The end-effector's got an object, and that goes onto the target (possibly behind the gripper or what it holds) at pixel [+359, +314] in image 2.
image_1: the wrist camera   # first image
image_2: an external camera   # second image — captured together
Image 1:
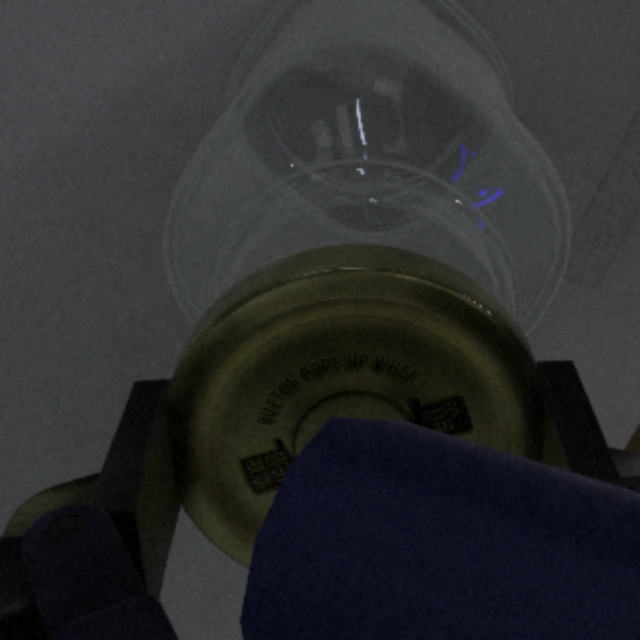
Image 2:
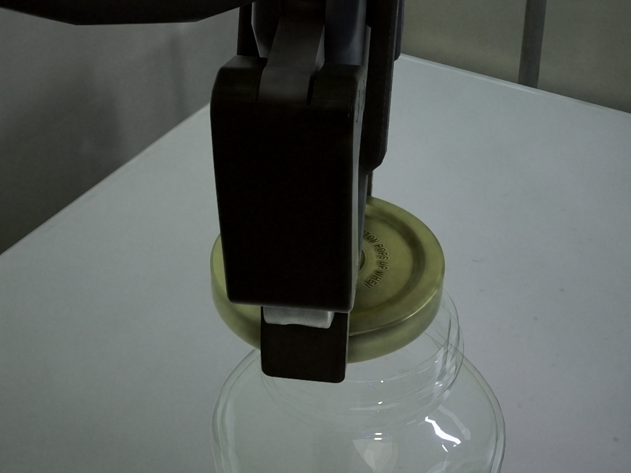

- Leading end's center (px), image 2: (326, 285)
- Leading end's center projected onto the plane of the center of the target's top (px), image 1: (357, 384)
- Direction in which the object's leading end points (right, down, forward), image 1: [-0.03, -0.39, 0.92]
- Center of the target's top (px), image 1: (361, 340)
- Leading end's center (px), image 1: (356, 411)
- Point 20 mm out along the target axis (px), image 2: (360, 259)
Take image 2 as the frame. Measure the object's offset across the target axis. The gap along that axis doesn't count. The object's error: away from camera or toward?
Away from the camera.
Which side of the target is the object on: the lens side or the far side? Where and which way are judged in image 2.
the far side
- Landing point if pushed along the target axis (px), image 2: (327, 309)
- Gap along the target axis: 8.8 mm
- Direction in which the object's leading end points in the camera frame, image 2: [-0.01, 0.80, 0.61]
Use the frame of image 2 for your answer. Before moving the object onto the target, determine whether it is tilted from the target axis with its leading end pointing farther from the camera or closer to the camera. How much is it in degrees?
Farther, 1.1 deg
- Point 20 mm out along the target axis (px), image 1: (360, 401)
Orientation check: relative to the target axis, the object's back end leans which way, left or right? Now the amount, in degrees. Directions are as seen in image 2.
Right, 1.2 deg
